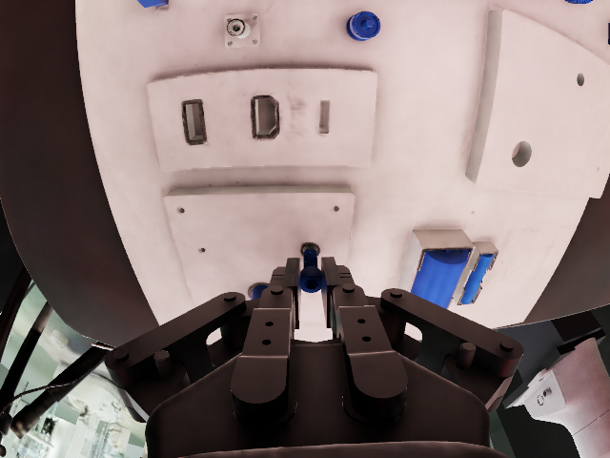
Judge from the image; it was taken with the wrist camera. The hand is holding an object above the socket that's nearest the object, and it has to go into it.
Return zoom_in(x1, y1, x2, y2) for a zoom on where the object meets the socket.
zoom_in(260, 200, 360, 300)
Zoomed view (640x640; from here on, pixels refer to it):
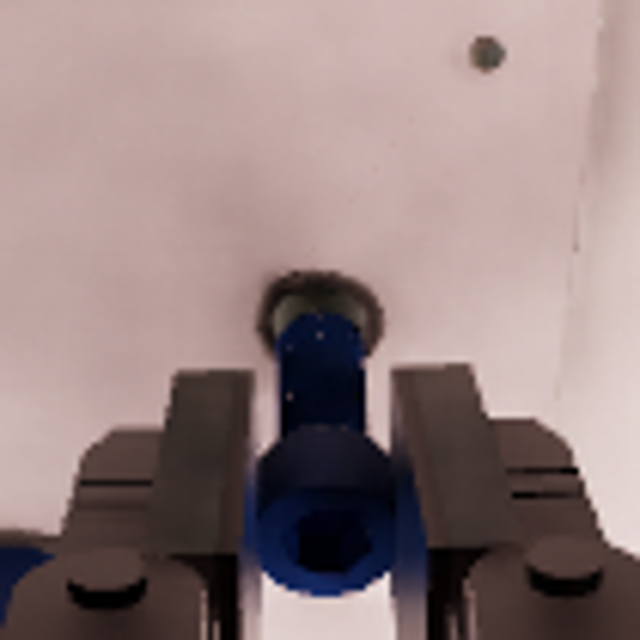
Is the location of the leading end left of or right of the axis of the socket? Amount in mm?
right, 0.1 mm
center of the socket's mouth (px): [318, 323]
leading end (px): [319, 343]
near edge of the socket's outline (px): [315, 286]
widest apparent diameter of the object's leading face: 86 px
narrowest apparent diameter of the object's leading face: 70 px
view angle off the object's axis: 36°
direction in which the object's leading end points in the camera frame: [-0.01, -0.51, 0.86]
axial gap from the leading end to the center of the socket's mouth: 3.5 mm
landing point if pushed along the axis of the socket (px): [318, 321]
